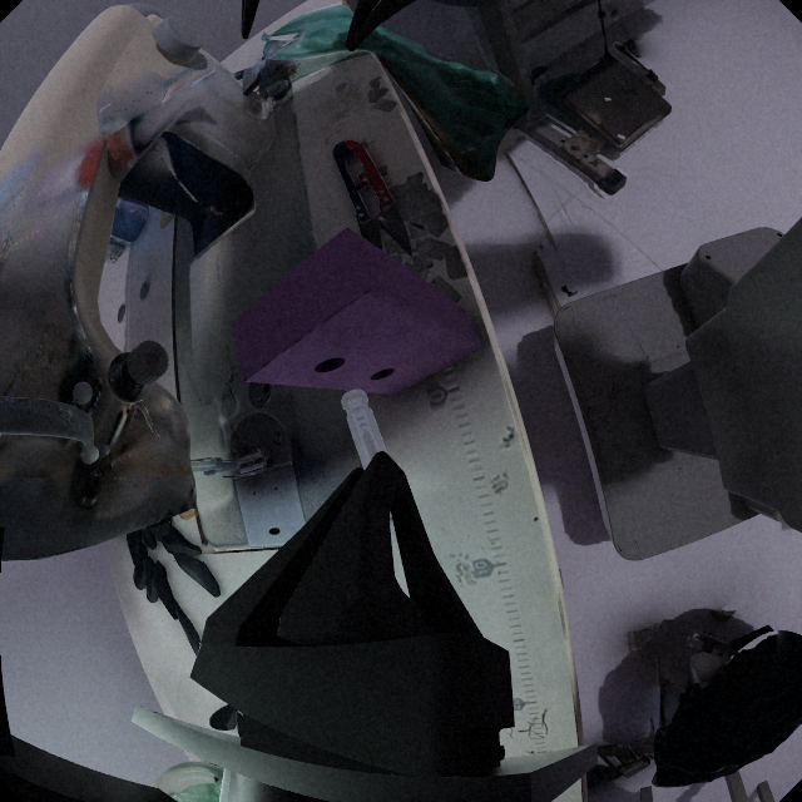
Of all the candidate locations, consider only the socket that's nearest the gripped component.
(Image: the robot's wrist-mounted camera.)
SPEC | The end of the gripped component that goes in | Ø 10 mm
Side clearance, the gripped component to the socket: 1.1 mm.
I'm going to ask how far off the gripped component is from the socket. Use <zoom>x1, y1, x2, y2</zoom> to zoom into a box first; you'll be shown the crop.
<zoom>250, 310, 380, 440</zoom>
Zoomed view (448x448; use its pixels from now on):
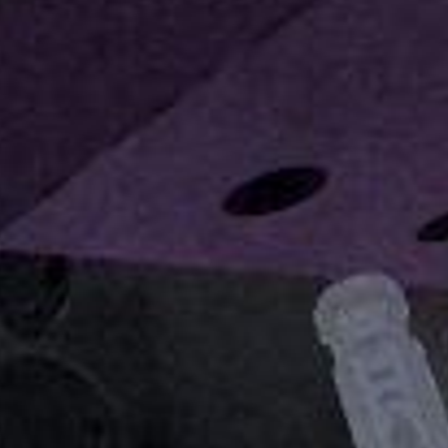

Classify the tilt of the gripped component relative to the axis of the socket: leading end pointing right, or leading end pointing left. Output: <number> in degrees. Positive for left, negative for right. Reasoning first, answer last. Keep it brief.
Leading end at (351,286)
10 mm back along its center line: (381,371)
If it were straight, that would be at (381,371)
The difference has a component of 0.3 px left
At about 9.36 px/mm, that's 0.3 / 9.36 = 0.0 mm
Its back end leans asin(0.0 / 10) = 0° that way
=> 0

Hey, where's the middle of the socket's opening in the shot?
(275,192)

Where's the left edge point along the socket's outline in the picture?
(222,210)

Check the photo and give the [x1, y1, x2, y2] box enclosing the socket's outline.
[222, 165, 327, 217]

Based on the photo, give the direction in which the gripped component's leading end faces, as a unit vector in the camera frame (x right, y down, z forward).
[-0.34, -0.91, 0.22]

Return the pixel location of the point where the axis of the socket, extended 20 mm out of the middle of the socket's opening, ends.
(331,358)

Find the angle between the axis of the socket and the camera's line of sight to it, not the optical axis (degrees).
69

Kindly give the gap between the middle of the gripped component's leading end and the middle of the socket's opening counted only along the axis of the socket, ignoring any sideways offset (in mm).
12.7

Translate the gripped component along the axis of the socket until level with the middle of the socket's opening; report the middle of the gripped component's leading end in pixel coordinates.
(316,184)

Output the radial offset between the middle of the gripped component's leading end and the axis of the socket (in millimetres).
4.9
